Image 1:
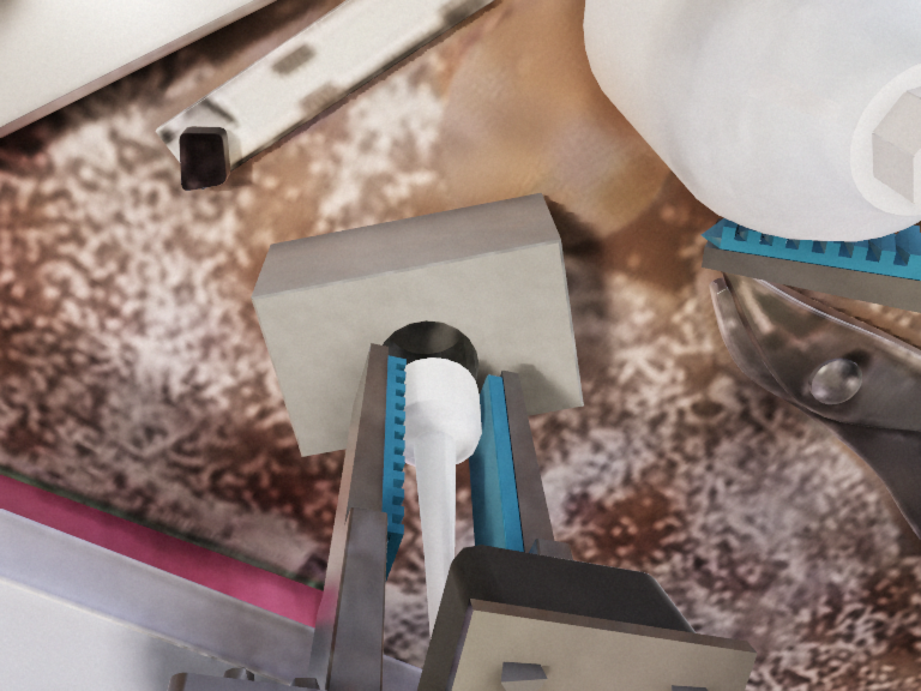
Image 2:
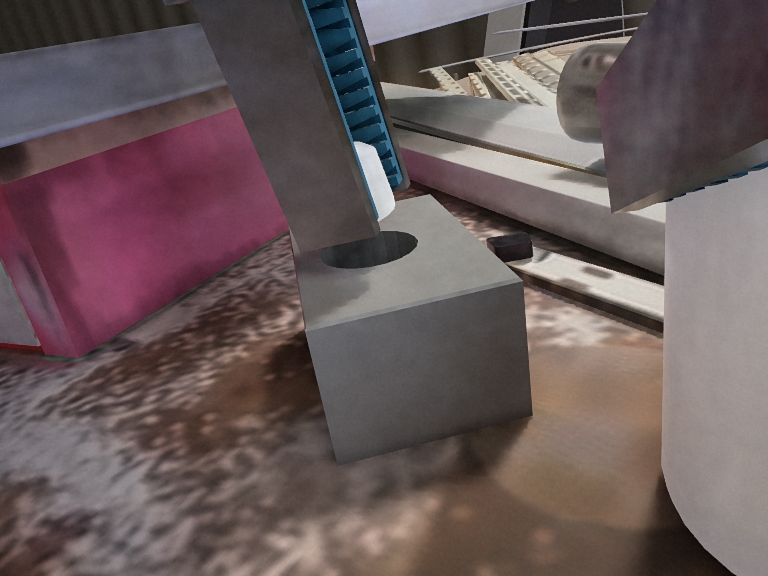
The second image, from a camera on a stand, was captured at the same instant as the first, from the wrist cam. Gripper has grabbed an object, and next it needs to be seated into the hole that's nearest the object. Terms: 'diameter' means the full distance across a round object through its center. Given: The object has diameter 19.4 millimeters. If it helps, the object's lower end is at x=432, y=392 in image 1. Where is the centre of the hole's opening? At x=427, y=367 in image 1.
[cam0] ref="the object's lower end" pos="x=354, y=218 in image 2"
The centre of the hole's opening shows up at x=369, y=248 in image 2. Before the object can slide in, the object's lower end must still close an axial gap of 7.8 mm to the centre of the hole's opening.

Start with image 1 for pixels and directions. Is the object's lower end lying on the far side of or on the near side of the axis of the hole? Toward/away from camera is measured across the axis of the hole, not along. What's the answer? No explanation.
far side
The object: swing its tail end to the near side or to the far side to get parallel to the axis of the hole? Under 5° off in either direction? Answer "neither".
near side
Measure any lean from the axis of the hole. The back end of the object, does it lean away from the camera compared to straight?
Yes
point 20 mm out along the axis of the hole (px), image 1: x=429, y=415
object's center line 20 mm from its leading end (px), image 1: x=435, y=460
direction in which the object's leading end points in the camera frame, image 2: [0.33, 0.86, 0.40]
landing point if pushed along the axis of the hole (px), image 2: x=360, y=251
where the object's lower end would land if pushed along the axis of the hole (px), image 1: x=431, y=374
